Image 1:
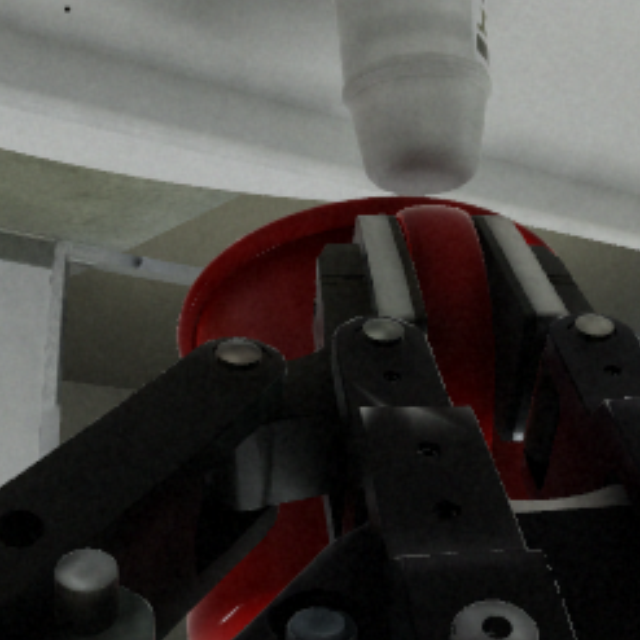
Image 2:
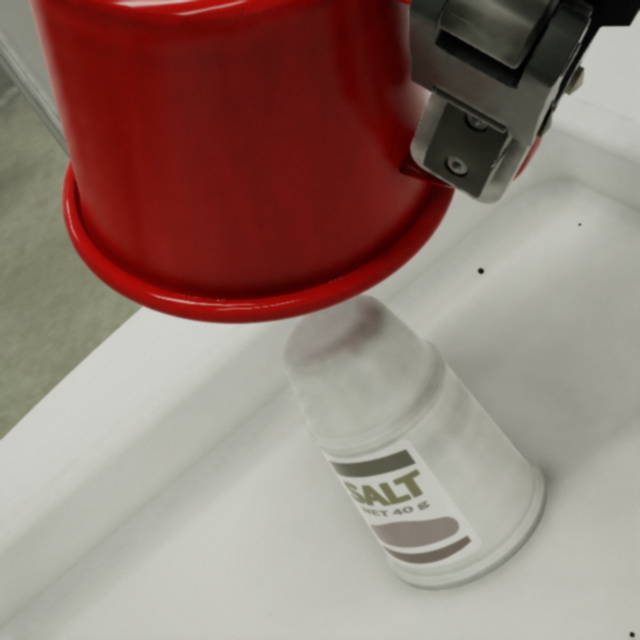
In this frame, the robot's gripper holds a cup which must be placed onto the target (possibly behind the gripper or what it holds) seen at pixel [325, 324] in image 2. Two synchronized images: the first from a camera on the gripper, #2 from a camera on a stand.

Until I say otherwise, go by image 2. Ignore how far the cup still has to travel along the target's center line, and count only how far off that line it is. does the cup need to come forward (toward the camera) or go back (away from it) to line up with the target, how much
forward, 10.3 mm

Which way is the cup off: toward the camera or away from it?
Away from the camera, 10.3 mm.

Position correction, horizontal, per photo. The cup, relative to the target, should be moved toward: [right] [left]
Left

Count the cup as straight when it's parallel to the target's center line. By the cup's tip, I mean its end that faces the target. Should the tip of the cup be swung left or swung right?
It should be swung right.

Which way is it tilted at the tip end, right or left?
left

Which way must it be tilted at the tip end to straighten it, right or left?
right

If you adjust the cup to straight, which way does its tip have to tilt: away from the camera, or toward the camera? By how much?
Toward the camera, 21 degrees

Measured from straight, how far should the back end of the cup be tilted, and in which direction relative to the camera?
21°, away from the camera
